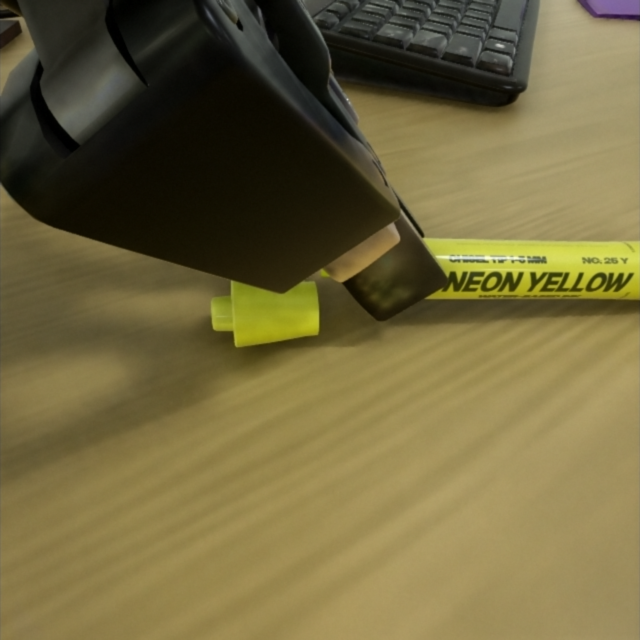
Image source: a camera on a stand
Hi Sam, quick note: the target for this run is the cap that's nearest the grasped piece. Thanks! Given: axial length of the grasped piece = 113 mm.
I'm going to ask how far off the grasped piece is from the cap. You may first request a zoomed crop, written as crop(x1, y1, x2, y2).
crop(230, 160, 420, 350)
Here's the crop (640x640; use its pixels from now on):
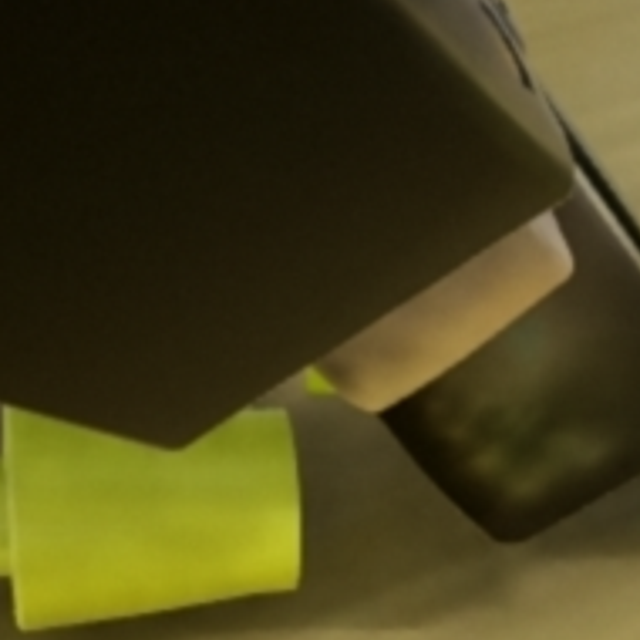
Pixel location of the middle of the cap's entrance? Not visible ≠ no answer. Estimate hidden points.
(288, 499)
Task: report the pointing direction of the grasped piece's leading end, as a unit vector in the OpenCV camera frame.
[-0.98, 0.01, -0.18]
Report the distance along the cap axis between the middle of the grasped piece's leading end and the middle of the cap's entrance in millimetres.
1.7 mm
